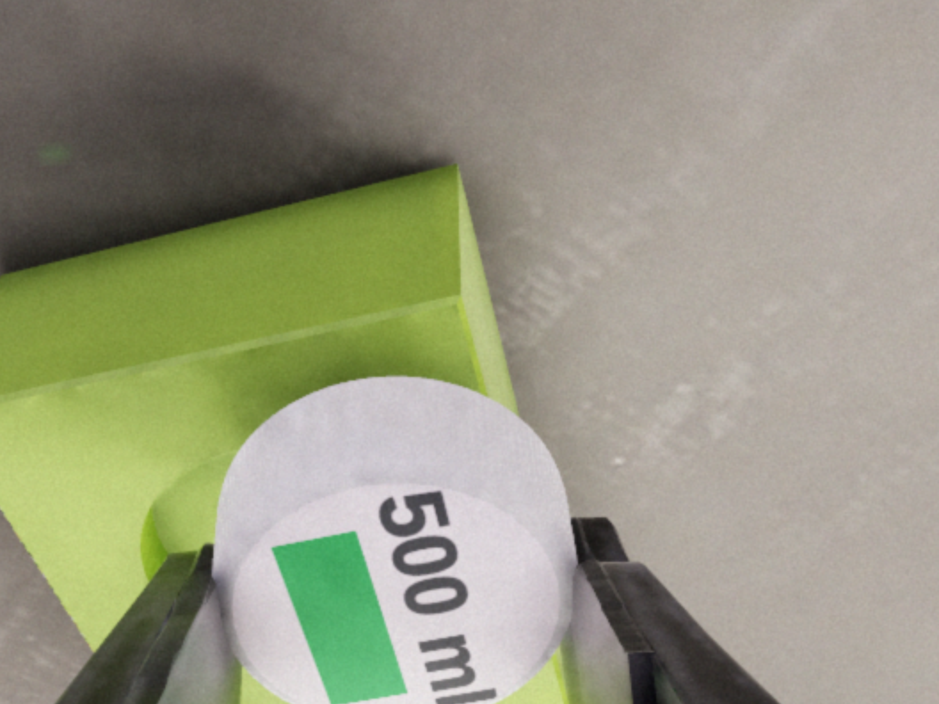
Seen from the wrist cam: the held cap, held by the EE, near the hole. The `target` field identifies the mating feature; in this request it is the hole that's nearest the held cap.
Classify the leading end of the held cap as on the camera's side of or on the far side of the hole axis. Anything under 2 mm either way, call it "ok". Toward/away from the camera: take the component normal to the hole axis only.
camera's side
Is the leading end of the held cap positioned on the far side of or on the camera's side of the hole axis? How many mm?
21 mm to the camera's side
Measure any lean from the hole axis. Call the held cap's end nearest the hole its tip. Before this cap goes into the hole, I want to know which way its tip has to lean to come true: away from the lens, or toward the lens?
Toward the lens
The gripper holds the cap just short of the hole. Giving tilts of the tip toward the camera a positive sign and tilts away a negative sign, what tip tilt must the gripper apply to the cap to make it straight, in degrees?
+5°
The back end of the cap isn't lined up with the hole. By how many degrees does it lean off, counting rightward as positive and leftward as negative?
+3°
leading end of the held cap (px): (391, 524)
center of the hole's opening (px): (295, 564)
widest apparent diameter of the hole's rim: 311 px
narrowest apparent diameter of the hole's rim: 218 px
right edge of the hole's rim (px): (449, 577)
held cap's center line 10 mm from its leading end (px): (394, 595)
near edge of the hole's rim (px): (301, 445)
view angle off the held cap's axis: 39°
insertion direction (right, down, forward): [0.06, -0.69, 0.72]
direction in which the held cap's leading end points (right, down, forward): [0.01, -0.63, 0.78]
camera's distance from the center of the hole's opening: 13.7 cm
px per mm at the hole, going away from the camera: 6.1
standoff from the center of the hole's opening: 14 mm
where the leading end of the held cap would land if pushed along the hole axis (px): (395, 430)
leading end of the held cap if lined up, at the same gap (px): (283, 658)
